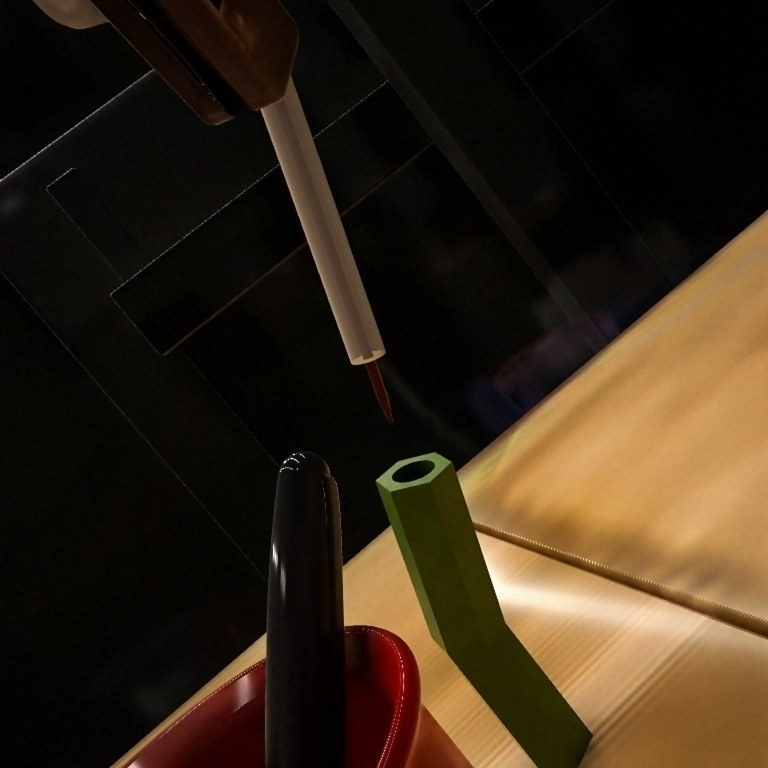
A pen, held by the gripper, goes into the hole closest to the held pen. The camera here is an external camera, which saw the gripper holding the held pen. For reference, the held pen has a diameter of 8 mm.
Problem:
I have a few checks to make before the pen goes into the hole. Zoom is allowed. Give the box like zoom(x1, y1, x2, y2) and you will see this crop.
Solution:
zoom(270, 320, 530, 580)
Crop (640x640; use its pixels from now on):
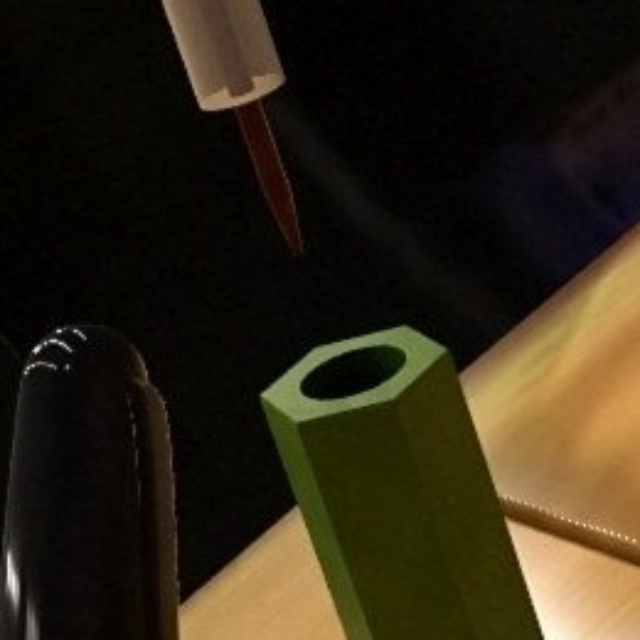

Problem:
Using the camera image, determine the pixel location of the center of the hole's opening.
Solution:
(353, 372)

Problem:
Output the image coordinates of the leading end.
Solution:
(299, 253)

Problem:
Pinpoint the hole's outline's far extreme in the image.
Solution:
(345, 352)

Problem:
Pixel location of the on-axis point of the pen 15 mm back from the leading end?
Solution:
(246, 102)

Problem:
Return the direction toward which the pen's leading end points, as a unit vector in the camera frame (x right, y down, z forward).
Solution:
[0.31, 0.91, 0.28]

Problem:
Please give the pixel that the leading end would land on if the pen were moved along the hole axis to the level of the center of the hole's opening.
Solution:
(346, 388)

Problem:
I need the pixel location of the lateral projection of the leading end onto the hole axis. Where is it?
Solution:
(306, 238)

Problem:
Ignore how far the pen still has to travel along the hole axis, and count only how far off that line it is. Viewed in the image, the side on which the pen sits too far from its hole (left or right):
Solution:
Left

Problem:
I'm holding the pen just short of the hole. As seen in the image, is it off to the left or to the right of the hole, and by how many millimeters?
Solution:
To the left, 1 mm

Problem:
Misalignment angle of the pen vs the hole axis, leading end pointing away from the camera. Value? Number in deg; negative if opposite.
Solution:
-1

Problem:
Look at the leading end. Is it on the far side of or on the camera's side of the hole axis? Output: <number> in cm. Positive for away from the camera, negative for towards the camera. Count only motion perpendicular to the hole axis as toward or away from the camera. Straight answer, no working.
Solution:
-0.3

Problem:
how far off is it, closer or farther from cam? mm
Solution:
closer, 3 mm
